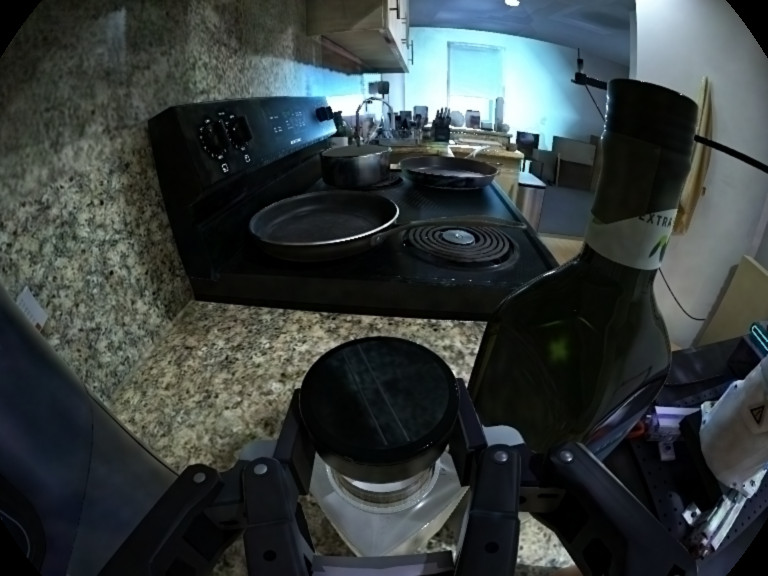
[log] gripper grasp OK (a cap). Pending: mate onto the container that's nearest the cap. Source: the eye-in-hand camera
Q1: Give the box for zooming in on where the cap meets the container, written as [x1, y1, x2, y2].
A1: [300, 310, 530, 540]
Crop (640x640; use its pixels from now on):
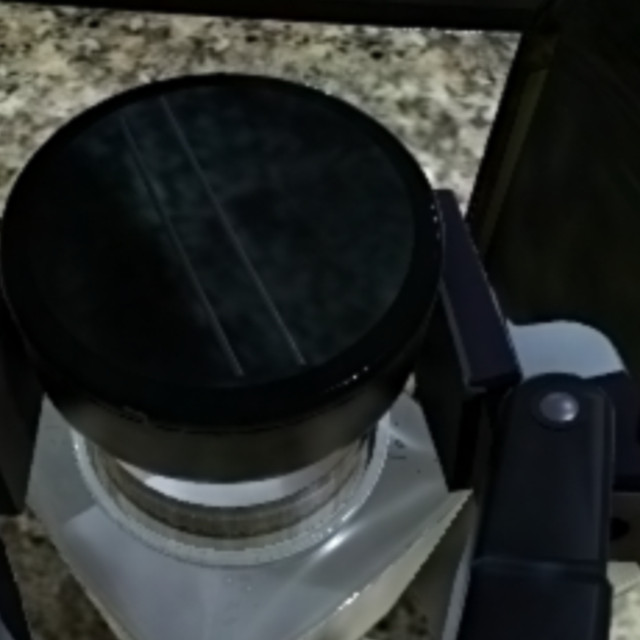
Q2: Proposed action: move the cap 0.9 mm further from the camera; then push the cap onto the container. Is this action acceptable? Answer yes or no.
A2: Yes. It's already straight, so go ahead.
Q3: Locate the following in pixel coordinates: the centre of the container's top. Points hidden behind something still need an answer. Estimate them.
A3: [228, 375]
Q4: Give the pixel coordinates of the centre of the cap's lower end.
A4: [223, 303]
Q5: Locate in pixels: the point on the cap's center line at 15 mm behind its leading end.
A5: [220, 238]
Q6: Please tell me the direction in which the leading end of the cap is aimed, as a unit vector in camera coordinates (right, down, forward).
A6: [0.01, 0.84, 0.54]
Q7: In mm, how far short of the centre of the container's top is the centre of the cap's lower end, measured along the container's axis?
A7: 23.9 mm
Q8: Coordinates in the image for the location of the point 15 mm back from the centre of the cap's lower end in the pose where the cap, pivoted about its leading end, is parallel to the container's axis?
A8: [220, 240]
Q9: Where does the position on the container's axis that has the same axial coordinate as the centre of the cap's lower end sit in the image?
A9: [224, 297]
